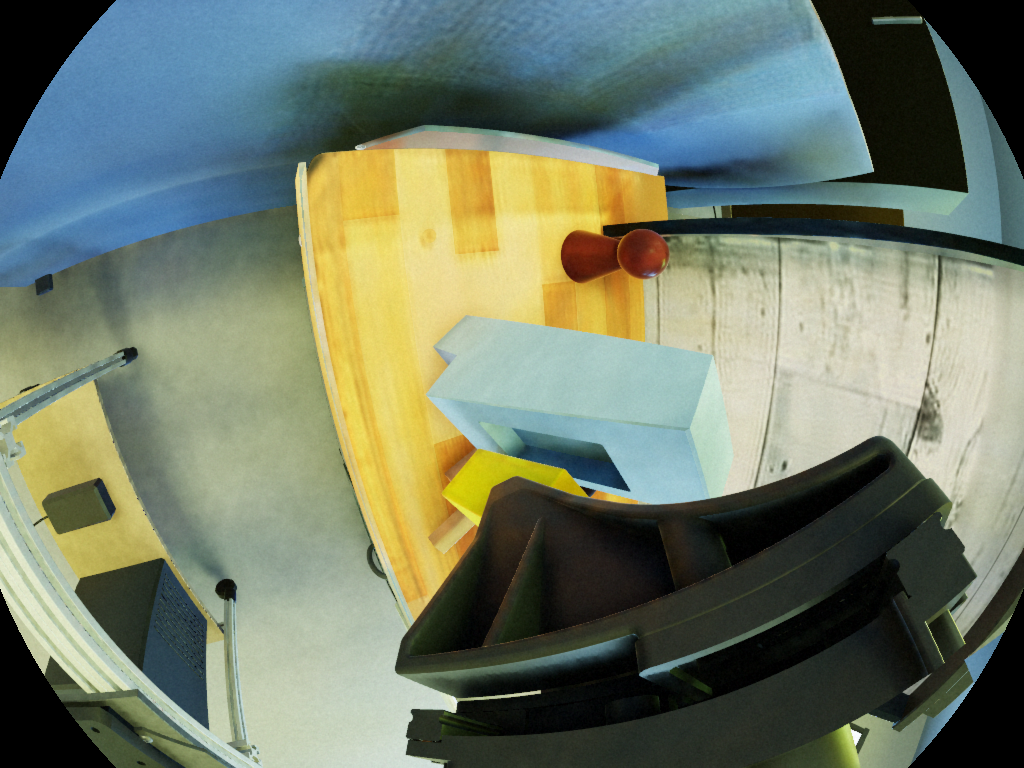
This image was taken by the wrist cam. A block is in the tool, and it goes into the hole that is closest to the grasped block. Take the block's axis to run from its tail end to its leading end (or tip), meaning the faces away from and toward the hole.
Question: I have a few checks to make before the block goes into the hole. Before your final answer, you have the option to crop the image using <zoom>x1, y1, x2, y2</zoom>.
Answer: <zoom>440, 340, 710, 610</zoom>
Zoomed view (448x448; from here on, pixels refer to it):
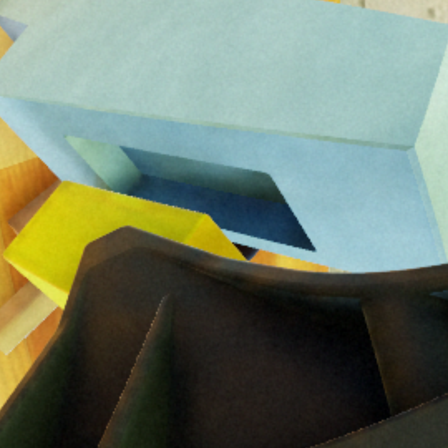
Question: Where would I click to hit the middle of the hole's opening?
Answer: (181, 191)
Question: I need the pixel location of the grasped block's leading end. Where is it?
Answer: (158, 228)
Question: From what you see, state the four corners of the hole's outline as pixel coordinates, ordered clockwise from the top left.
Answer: (61, 134), (268, 173), (317, 252), (123, 202)
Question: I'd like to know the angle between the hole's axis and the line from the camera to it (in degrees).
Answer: 70
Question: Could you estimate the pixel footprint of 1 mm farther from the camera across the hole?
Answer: 1.5
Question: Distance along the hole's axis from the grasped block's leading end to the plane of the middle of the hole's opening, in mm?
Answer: 7.4 mm
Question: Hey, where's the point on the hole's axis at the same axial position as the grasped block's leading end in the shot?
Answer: (166, 217)
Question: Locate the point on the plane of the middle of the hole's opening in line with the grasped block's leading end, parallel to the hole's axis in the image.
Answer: (172, 204)
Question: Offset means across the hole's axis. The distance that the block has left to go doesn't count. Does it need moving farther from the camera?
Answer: No.
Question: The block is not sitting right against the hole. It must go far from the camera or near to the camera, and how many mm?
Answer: Near to the camera, by 12.0 mm.
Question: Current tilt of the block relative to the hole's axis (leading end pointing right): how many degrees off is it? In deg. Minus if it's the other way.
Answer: 5
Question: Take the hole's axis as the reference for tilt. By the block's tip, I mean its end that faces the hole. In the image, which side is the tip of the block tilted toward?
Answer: Right
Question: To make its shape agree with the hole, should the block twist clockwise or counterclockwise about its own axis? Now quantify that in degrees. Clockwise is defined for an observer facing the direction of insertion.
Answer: 10° clockwise
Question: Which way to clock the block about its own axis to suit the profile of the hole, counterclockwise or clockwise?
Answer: Clockwise
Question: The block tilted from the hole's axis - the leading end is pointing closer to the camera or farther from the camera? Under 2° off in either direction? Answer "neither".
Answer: neither
